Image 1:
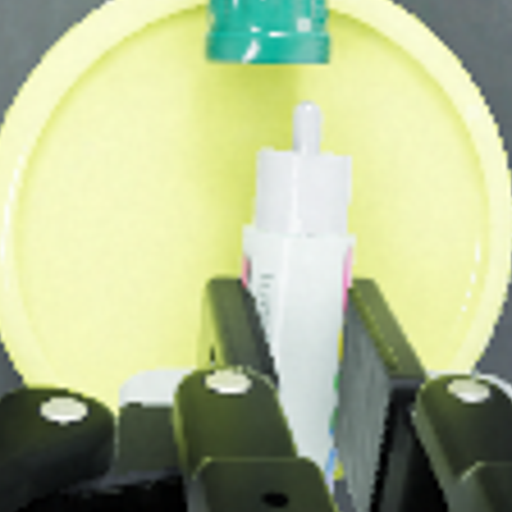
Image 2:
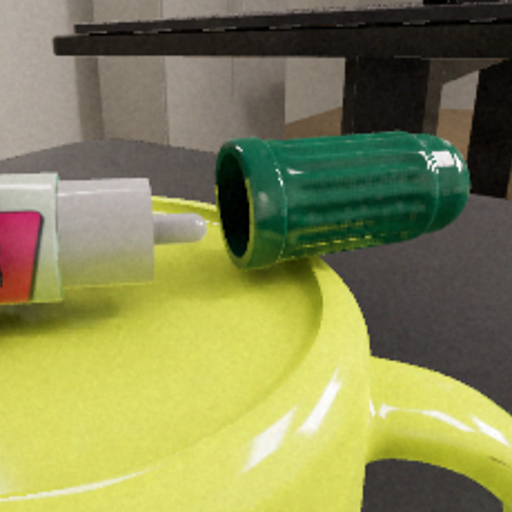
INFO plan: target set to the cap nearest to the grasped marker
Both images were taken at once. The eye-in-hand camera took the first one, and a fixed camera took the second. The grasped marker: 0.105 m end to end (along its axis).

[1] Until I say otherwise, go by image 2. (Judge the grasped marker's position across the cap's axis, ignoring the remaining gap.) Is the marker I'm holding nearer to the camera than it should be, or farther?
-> It's nearer than it should be.

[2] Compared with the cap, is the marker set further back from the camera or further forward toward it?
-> Further forward

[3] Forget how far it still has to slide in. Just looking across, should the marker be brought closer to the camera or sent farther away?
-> farther away

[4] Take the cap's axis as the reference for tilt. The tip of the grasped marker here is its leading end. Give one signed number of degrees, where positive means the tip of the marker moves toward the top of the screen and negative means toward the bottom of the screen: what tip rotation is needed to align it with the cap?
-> 4

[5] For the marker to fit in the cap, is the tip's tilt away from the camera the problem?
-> No

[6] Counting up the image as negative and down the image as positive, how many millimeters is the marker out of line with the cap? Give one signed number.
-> +2.6 mm

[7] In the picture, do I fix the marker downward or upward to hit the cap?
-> Fix it upward in the picture.
